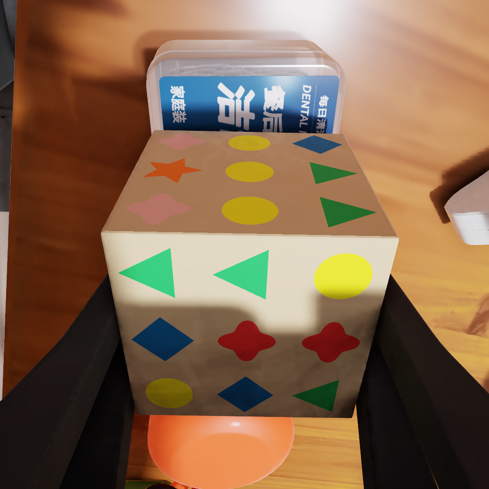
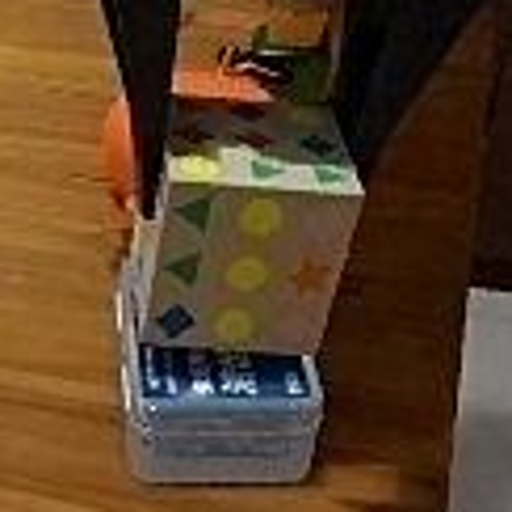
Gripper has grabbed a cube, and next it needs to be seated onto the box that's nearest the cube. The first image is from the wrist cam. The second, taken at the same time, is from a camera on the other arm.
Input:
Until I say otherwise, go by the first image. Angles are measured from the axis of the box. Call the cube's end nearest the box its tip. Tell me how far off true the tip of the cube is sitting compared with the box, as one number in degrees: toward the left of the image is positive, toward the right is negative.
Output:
-5.2°
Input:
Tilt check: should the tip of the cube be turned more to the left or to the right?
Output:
left
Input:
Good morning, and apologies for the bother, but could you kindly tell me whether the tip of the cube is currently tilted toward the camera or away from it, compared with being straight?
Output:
Away
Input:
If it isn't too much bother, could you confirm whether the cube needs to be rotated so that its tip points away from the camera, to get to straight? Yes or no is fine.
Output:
No
